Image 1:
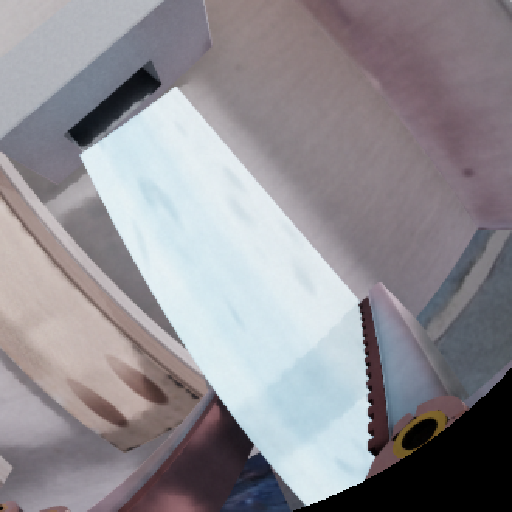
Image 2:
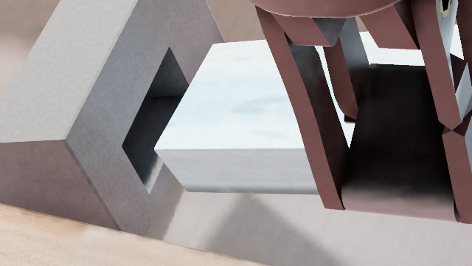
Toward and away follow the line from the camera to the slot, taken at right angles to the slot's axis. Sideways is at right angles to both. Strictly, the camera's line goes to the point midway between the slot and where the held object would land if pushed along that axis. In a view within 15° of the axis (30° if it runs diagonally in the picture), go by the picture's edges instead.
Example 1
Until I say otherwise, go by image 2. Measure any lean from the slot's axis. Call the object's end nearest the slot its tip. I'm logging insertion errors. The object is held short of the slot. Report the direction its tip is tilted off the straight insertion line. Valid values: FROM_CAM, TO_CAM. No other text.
FROM_CAM

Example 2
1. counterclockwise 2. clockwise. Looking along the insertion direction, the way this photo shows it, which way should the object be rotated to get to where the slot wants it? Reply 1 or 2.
2
